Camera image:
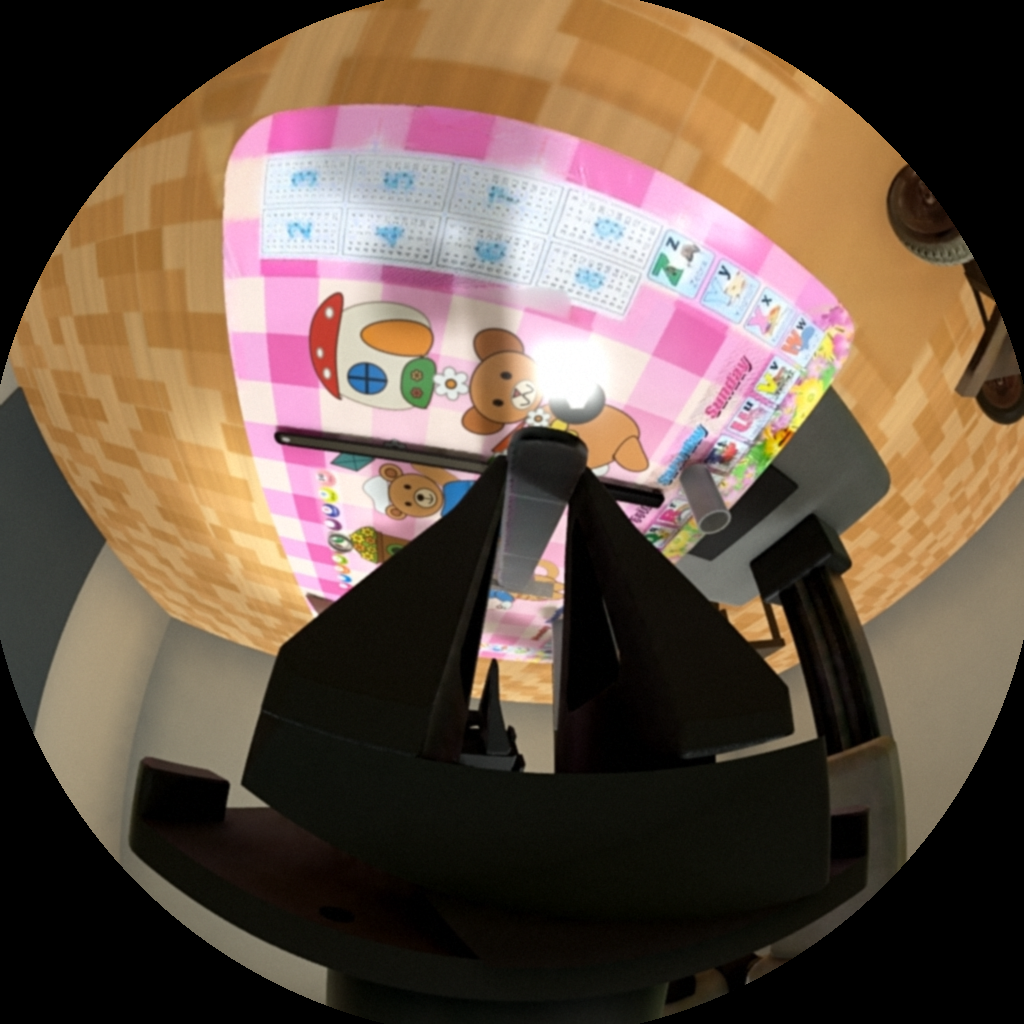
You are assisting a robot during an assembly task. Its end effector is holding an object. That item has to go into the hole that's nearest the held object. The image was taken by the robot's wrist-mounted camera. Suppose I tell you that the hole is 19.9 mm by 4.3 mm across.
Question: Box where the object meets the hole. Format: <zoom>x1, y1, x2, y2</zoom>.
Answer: <zoom>480, 530, 580, 630</zoom>
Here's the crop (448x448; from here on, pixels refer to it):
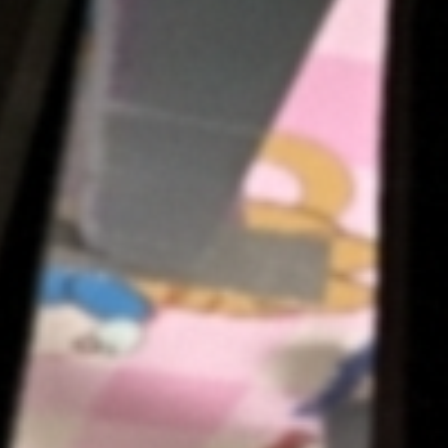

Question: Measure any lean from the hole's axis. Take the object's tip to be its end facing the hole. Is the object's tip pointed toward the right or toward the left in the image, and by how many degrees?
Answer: Toward the right, 9°

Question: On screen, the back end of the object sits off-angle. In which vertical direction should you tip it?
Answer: Down

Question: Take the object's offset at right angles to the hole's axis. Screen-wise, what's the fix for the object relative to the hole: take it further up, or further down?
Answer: Take it further up on the screen.

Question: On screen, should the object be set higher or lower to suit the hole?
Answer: higher
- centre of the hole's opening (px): [111, 241]
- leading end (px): [140, 250]
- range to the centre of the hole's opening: 25.4 cm
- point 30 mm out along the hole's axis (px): [154, 243]
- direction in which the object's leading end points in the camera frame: [-0.05, 0.38, 0.92]
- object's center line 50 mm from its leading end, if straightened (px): [226, 255]
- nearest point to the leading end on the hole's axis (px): [113, 241]
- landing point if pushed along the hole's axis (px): [137, 250]
